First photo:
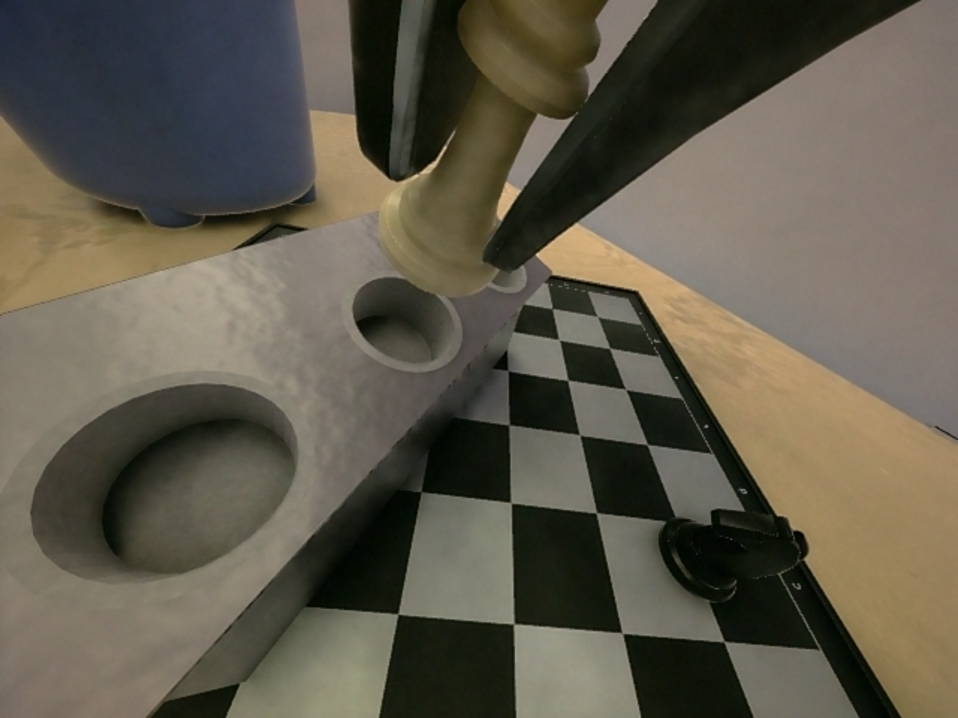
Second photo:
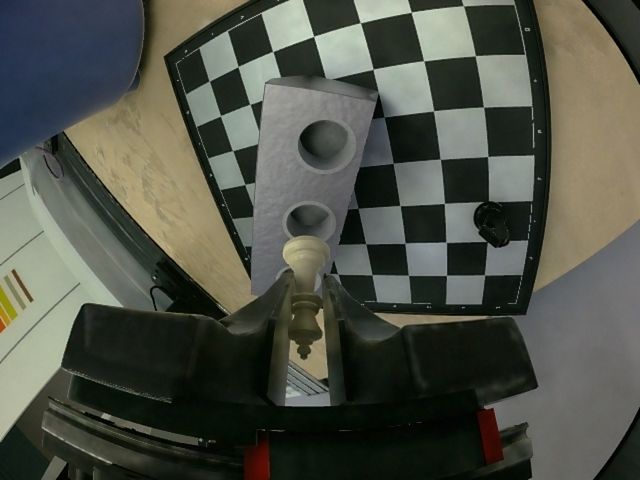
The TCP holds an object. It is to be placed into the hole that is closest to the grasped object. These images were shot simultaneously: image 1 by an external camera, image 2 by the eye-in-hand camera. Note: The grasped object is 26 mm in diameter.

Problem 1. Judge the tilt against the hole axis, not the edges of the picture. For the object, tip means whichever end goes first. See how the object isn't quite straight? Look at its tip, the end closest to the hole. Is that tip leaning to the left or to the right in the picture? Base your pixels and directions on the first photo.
Right
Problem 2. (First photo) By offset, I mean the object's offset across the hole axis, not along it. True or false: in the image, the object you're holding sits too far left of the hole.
True
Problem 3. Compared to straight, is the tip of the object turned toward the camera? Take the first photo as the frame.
No
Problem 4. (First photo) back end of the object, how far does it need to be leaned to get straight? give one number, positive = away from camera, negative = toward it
+10°
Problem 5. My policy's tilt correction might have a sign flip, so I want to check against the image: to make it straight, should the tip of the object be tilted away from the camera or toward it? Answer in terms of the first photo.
The tip should be tilted toward the camera.
